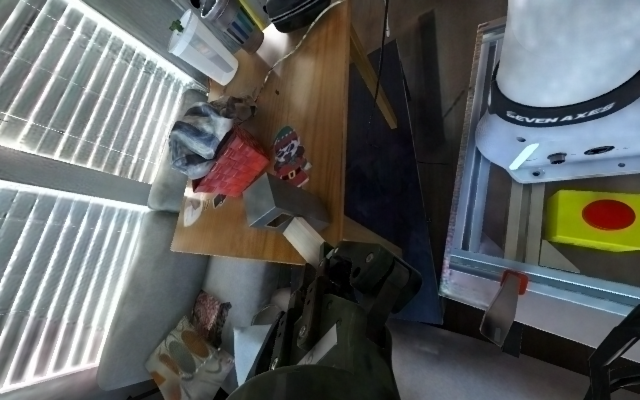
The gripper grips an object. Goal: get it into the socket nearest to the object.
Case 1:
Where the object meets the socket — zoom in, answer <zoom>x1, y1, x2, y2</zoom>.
<zoom>240, 200, 340, 300</zoom>
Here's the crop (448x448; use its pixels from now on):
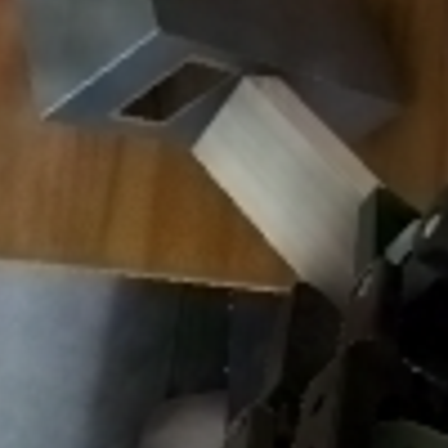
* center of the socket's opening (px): [175, 93]
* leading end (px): [234, 112]
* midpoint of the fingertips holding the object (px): [367, 268]
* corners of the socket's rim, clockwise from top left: [115, 113], [189, 60], [234, 73], [162, 122]
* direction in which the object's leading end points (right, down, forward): [-0.67, -0.60, 0.43]
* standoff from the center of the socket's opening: 6.2 mm
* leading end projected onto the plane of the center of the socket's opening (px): [228, 91]
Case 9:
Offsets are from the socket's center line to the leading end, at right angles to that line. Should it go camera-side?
Yes.
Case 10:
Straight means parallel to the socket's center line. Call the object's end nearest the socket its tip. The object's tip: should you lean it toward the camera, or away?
toward
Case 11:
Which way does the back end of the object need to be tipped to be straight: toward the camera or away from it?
The back end needs to be tipped away from the camera.
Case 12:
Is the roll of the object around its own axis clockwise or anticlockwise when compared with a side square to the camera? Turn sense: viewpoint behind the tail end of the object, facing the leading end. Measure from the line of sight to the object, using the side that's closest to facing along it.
anticlockwise
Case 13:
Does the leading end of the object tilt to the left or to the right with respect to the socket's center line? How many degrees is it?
22.9° left
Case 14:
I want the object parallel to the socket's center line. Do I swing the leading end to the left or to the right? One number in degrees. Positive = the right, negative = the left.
22.9
